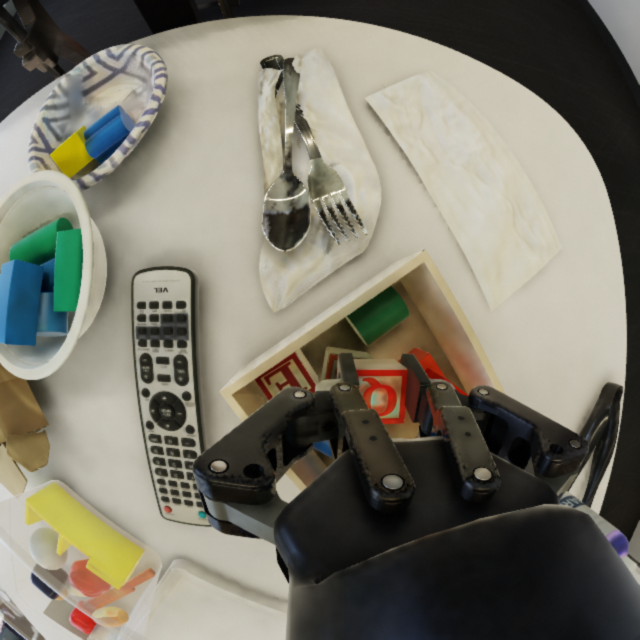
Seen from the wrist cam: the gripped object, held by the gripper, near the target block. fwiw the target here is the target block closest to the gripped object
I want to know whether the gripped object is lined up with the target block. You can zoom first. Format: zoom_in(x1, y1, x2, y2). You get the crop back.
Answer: zoom_in(300, 300, 460, 460)
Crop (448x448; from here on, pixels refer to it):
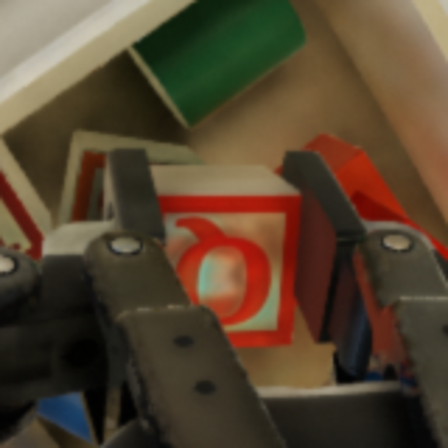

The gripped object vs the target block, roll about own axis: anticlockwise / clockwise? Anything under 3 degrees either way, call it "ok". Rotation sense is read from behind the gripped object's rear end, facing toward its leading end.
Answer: anticlockwise

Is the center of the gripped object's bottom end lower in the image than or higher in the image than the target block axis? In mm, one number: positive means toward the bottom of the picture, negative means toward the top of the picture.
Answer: 0.7

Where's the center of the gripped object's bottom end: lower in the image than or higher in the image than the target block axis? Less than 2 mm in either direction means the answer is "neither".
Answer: neither

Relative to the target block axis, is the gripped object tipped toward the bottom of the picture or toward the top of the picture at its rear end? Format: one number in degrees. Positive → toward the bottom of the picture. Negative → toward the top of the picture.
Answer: -1

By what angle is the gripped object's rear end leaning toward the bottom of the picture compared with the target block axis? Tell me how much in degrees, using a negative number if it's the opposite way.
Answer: -1
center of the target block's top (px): (137, 224)
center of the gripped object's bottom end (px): (194, 233)
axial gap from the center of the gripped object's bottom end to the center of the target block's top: 6.0 mm
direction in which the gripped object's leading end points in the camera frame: [-0.02, -0.05, 1.00]
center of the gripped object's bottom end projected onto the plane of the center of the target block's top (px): (189, 226)
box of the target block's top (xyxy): [58, 148, 215, 296]
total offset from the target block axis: 11.7 mm
